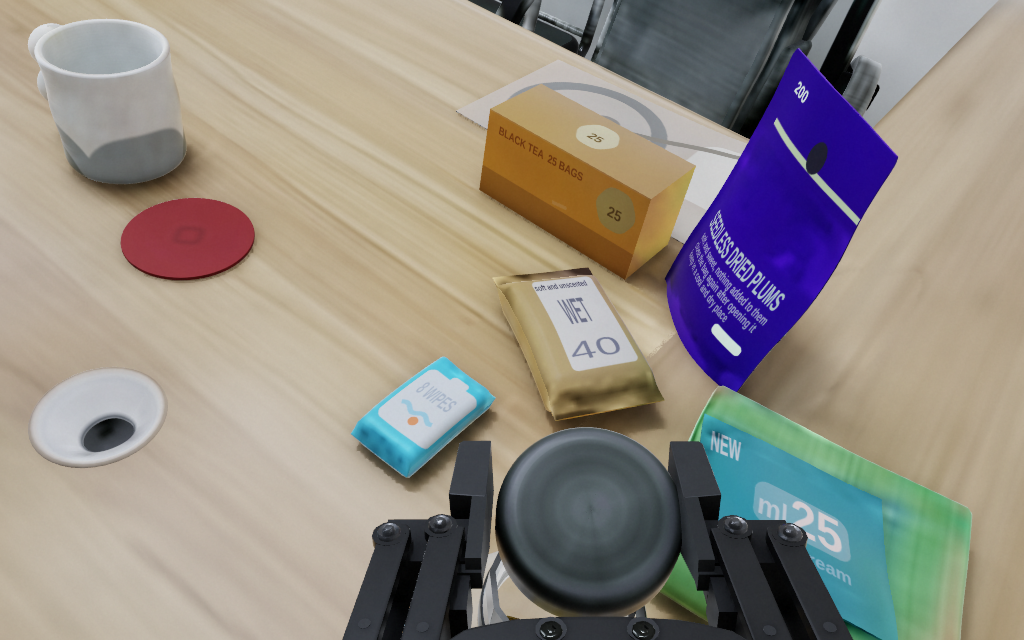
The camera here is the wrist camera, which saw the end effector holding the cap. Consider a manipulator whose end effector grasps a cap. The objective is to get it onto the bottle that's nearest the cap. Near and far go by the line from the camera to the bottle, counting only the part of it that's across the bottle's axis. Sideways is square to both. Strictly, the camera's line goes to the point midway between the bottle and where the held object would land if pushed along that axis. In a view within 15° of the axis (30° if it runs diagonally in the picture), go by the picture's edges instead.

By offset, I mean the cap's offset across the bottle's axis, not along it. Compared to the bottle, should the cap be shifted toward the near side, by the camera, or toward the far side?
Toward the near side, 7.4 mm.
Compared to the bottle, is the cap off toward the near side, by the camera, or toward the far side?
Toward the far side, 7.4 mm.
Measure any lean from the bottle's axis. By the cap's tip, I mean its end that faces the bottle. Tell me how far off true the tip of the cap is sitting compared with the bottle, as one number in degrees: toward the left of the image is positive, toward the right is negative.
-2°
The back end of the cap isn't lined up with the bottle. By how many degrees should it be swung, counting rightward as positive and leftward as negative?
+2°
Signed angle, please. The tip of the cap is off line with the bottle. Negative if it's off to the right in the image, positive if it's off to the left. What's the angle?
-2°
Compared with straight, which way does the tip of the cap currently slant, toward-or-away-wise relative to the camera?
Away from the camera
